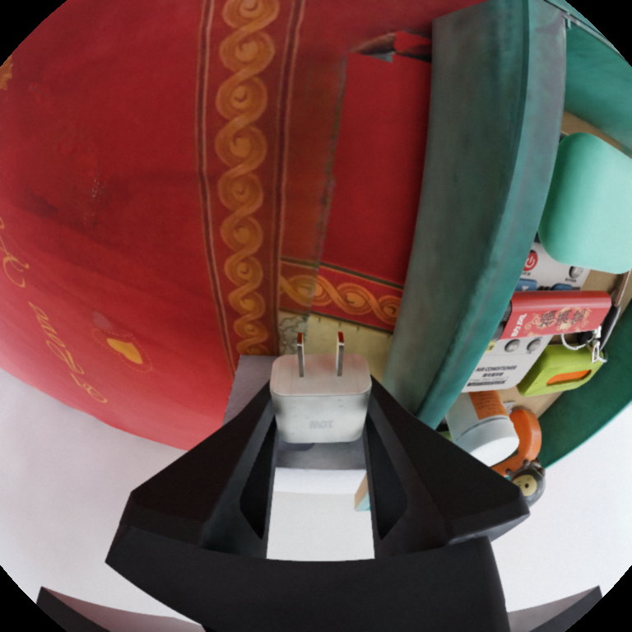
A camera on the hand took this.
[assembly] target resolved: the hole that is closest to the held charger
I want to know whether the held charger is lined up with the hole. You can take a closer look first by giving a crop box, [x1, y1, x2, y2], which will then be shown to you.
[170, 230, 480, 540]
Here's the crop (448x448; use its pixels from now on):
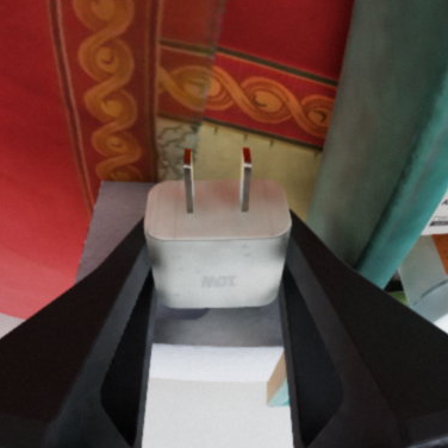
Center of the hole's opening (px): (154, 285)
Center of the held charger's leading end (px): (217, 279)
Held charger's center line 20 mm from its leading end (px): (217, 235)
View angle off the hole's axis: 27°
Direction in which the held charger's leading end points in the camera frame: [0.01, 0.84, 0.54]
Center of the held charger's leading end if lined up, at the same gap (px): (151, 277)
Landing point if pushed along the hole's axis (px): (217, 287)
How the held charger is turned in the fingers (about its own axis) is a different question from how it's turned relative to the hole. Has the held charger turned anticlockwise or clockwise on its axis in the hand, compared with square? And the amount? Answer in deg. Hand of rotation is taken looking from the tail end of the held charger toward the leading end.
Anticlockwise, 1°
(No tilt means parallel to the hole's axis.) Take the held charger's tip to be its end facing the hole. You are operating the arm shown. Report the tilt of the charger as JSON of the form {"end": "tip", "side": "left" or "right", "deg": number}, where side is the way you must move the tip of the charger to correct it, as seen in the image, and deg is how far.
{"end": "tip", "side": "right", "deg": 2}
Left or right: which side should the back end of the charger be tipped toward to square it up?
Left
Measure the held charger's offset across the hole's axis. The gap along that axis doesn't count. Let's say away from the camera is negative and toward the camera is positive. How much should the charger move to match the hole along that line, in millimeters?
-4 mm
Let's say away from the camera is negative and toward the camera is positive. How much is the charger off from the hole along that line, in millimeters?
+4 mm
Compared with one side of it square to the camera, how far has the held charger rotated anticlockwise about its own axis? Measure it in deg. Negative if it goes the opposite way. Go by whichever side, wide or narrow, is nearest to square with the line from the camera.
+2
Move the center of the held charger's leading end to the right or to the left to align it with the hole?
Left
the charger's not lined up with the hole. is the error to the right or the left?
to the right
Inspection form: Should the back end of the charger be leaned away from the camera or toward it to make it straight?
The back end should be leaned 9° toward the camera.
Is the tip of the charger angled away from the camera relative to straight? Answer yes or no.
no
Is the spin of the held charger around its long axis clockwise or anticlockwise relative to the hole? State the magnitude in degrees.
Anticlockwise, 3°
